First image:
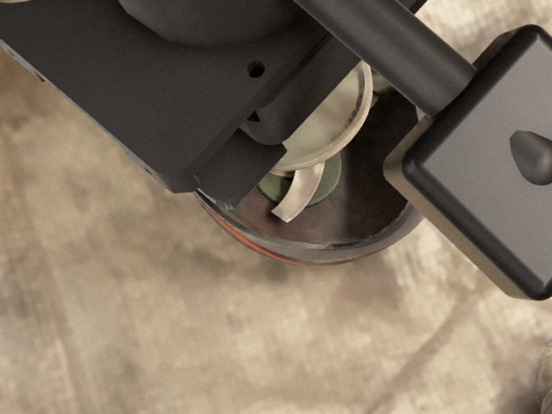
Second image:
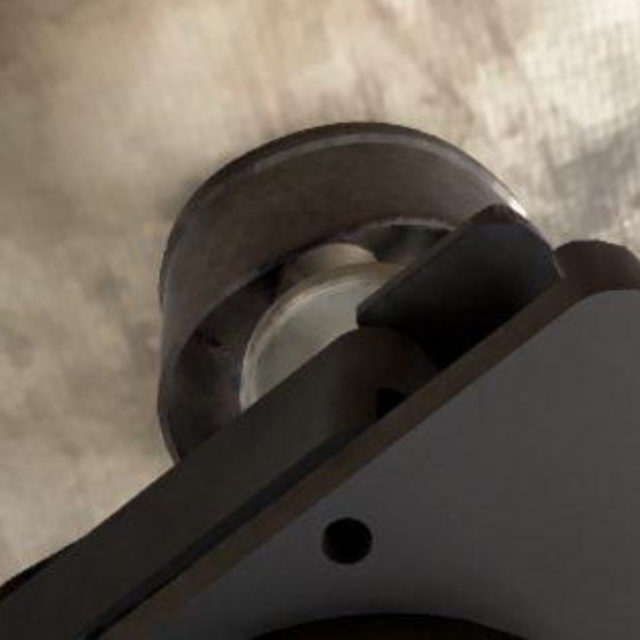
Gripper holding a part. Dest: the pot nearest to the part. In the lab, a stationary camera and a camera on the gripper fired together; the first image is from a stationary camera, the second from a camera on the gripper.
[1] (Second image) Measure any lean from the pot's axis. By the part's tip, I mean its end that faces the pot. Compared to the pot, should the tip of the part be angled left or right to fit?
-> Left.

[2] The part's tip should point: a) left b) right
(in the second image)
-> a

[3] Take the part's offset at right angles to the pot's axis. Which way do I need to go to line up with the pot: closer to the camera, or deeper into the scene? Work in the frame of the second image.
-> Deeper into the scene.

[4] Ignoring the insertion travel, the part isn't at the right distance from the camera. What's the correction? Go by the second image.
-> Move it farther from the camera.

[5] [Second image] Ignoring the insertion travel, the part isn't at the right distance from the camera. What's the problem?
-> It's too close to the camera.
